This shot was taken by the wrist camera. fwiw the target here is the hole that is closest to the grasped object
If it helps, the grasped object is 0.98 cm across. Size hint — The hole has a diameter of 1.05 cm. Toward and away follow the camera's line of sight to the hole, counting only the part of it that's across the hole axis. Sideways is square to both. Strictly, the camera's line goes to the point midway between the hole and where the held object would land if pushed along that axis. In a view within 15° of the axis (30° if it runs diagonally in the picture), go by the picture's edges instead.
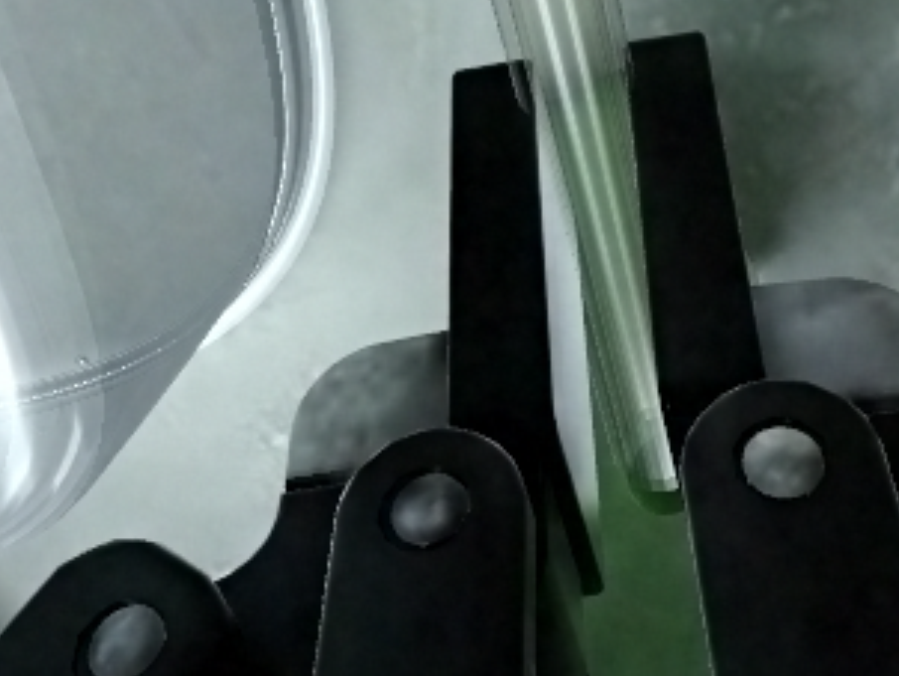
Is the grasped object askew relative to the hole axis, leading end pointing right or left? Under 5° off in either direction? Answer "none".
left

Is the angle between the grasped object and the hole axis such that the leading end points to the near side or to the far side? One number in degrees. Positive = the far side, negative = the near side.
11
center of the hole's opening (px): [674, 468]
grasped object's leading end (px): [660, 448]
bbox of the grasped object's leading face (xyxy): [613, 407, 708, 492]
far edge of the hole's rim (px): [653, 435]
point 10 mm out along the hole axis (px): [636, 407]
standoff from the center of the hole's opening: 2.8 mm
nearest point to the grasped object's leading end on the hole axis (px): [663, 451]
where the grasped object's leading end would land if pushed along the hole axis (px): [671, 465]
